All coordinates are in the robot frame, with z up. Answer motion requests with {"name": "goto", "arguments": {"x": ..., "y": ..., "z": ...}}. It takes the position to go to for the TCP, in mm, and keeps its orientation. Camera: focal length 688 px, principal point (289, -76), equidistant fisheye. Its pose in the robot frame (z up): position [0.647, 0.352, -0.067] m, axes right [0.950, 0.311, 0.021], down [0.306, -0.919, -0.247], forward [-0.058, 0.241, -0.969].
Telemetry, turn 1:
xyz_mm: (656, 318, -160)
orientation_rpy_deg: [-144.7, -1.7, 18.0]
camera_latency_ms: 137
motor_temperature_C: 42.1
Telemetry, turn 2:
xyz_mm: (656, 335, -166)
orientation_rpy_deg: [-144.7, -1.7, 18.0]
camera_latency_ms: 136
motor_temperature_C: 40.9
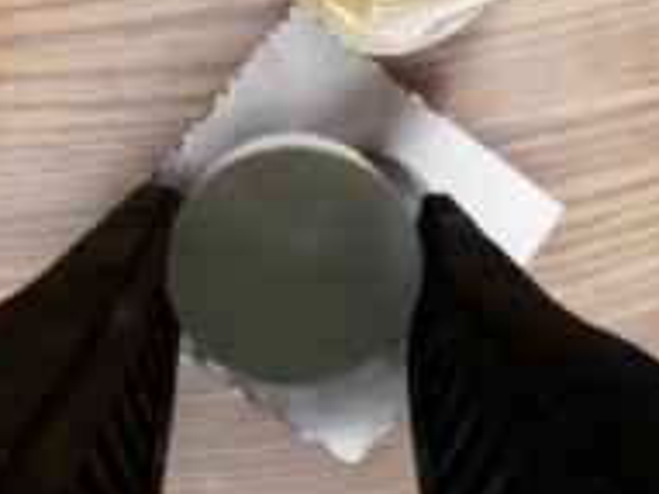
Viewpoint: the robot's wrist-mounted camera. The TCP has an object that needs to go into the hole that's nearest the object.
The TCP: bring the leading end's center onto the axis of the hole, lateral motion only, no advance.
{"name": "goto", "arguments": {"x": 663, "y": 334, "z": -166}}

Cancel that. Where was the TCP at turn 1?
(656, 318, -160)
